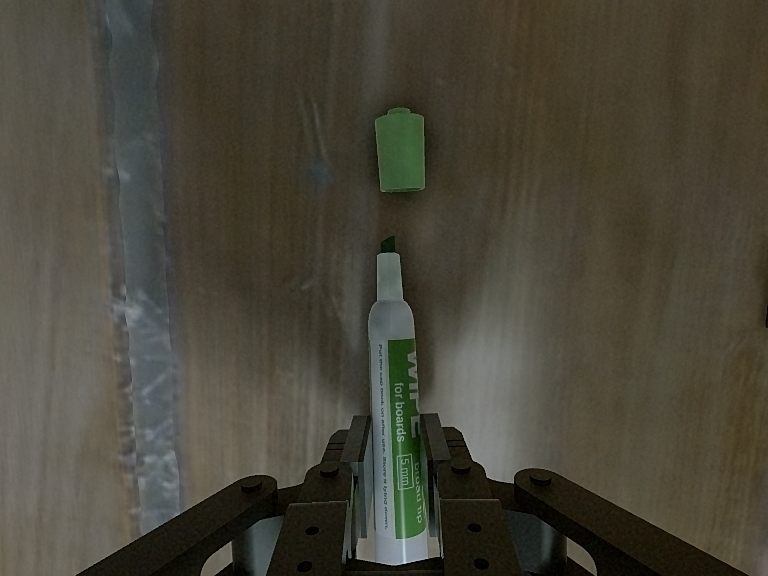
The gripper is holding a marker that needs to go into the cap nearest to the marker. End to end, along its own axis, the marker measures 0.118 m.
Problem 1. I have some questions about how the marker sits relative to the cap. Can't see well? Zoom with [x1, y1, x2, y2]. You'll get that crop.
[300, 170, 480, 350]
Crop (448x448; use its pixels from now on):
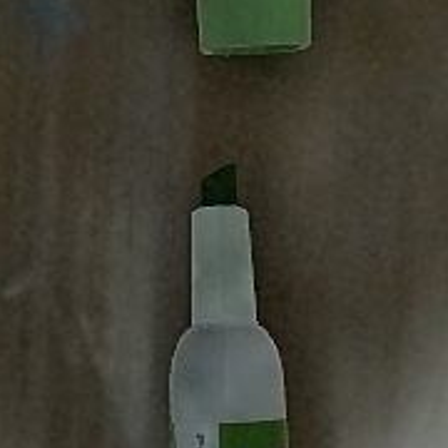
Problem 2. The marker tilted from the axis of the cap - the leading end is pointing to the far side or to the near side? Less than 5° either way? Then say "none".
far side
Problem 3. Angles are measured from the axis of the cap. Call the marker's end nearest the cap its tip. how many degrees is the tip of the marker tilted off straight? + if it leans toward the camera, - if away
-11°
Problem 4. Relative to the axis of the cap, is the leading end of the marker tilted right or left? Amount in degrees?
0°
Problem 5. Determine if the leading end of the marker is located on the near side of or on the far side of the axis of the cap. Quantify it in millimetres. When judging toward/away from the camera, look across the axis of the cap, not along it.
Unclear from this view: probably between 6 mm to the near side and 11 mm to the far side. I'd look again from closer, or from another side.
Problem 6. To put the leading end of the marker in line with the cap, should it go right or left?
right
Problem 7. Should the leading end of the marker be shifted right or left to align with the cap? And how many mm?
5 mm right
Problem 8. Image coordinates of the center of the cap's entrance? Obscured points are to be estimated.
(255, 49)
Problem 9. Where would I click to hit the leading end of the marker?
(223, 163)
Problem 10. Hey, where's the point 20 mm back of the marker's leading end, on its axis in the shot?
(229, 303)
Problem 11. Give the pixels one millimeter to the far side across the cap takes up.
0.6
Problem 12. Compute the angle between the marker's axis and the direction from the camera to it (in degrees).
80
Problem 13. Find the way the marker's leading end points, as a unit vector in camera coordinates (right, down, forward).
[-0.04, -1.00, 0.06]
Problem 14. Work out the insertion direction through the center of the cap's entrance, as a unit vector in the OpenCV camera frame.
[-0.06, -0.99, -0.14]
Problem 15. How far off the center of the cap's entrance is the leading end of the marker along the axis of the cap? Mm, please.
16 mm
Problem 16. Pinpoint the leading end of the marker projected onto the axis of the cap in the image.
(261, 160)
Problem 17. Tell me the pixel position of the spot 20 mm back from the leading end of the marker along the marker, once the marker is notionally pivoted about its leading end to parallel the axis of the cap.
(231, 301)
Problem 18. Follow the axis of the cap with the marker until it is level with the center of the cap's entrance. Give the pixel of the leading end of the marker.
(217, 50)
